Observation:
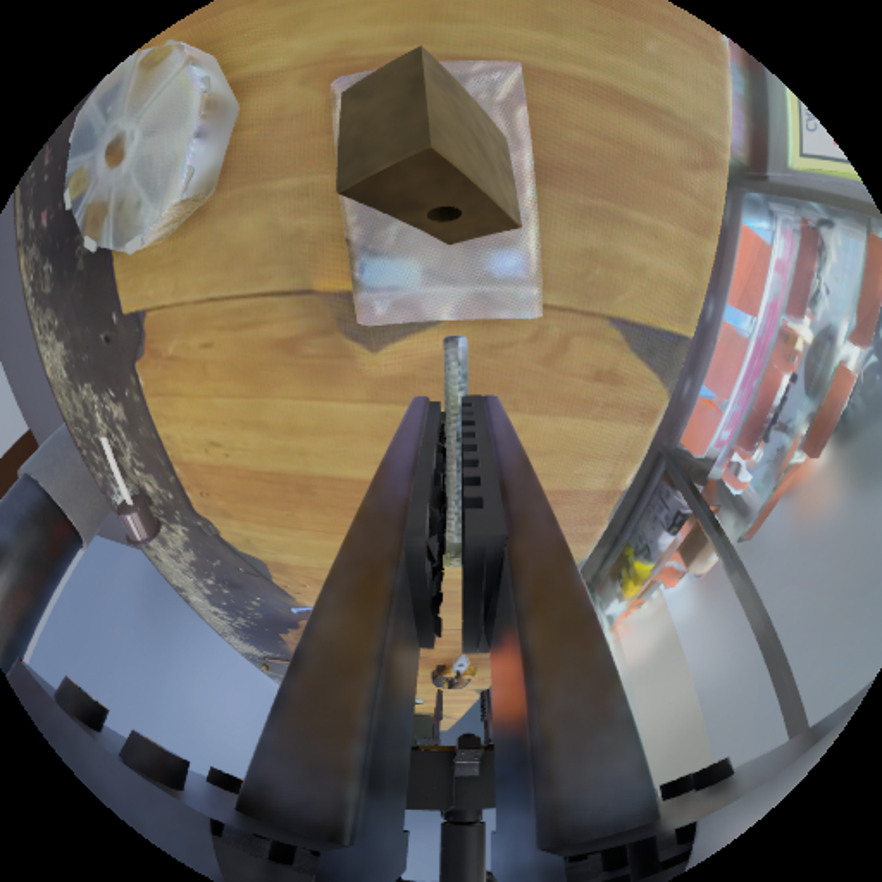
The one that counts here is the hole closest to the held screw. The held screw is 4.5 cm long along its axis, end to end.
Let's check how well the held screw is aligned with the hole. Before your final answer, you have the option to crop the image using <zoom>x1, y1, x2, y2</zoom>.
<zoom>200, 40, 640, 480</zoom>
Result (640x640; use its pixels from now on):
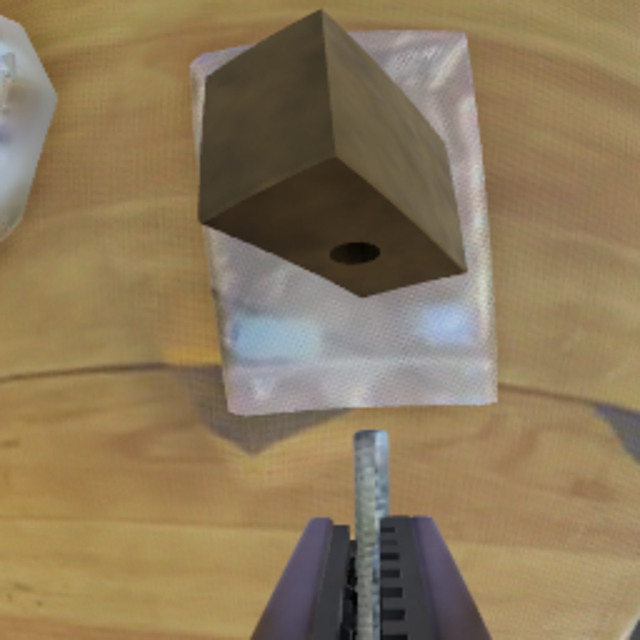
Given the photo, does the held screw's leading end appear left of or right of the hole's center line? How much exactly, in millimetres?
0 mm
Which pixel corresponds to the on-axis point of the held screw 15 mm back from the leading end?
(372, 543)
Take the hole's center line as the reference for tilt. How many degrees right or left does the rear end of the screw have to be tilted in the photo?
3.2° right.
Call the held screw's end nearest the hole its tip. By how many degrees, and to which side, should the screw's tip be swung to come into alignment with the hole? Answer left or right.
3.2 degrees, left
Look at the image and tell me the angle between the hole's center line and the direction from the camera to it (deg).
62.6
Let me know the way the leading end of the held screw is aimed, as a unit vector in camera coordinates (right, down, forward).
[-0.01, -0.99, -0.16]
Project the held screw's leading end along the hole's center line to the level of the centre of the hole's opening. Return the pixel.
(355, 254)
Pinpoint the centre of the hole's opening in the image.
(354, 253)
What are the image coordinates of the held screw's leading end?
(370, 431)
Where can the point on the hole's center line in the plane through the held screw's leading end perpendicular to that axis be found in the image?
(369, 431)
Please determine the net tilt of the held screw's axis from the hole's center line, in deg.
3.6
